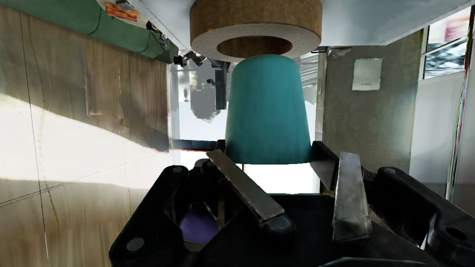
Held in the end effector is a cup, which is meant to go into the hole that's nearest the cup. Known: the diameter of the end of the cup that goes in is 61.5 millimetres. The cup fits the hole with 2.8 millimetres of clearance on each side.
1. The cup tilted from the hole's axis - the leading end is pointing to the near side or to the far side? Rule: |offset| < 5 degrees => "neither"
Far side
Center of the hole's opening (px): (254, 49)
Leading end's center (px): (264, 64)
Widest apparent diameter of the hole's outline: 76 px
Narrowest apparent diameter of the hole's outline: 23 px
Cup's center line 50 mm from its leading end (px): (265, 120)
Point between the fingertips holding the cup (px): (267, 146)
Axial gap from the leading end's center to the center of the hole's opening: 14.3 mm
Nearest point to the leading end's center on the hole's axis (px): (253, 65)
